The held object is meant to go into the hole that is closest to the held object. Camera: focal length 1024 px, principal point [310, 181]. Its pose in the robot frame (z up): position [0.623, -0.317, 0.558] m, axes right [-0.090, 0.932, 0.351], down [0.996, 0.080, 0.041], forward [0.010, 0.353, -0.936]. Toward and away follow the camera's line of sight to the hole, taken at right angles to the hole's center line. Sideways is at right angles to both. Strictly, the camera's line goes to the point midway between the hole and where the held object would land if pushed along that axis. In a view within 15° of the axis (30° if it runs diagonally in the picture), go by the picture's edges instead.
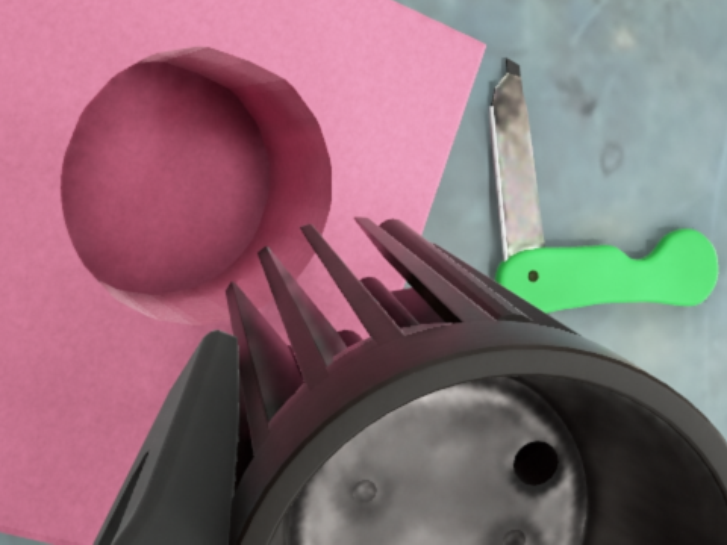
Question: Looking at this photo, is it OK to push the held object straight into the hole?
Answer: Not yet. Tilt the held object's back end 10° toward the top of the picture and 9° further from the camera, pivoting on its leading end. Move the held object 16.7 mm toward the top of the picture and 25.5 mm nearer to the camera. Then slide it straight in.
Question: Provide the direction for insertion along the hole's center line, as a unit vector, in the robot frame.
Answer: [0.00, 0.00, -1.00]
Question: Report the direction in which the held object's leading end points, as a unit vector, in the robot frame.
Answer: [-0.13, 0.19, -0.97]
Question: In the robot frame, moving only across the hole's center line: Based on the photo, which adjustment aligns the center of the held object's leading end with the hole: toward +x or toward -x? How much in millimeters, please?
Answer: 23.2 mm -x
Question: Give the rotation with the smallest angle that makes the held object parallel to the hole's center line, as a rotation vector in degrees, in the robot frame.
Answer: [-11, -7, 0]
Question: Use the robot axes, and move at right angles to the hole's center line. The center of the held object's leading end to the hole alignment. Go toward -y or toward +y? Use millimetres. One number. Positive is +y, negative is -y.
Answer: -19.7
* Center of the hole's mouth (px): [203, 186]
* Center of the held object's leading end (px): [344, 349]
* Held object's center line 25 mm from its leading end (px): [378, 408]
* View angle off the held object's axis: 21°
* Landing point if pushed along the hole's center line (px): [300, 326]
